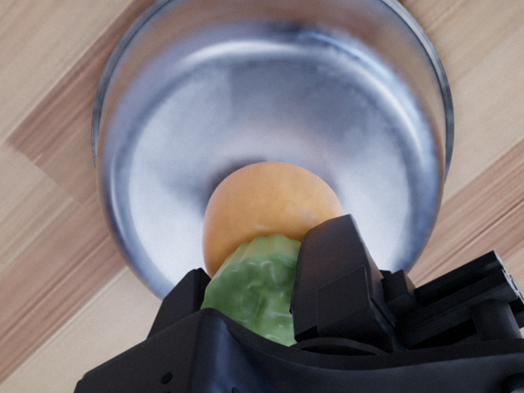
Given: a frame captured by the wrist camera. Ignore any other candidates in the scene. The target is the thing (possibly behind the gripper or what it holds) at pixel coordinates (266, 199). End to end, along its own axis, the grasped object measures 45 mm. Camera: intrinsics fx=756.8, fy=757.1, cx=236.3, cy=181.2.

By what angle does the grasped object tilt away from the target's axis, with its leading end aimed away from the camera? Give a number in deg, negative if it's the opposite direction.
-8
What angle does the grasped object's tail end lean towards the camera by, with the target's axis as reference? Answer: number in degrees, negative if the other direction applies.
-8
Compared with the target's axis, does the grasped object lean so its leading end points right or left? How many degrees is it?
left, 1°
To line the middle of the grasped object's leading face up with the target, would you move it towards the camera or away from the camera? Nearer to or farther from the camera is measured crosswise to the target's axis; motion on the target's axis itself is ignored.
towards
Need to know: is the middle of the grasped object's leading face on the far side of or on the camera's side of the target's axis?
far side
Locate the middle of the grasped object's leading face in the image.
(274, 220)
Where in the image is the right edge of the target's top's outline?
(425, 207)
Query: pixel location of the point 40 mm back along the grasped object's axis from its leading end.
(273, 313)
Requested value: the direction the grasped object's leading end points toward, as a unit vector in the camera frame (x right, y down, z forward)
[0.05, -0.48, 0.88]
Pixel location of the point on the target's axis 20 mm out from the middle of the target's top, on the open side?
(264, 229)
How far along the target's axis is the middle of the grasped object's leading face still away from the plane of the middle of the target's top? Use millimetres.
4 mm
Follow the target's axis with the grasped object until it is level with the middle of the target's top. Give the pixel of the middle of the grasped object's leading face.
(274, 214)
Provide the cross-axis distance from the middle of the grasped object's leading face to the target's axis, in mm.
5 mm
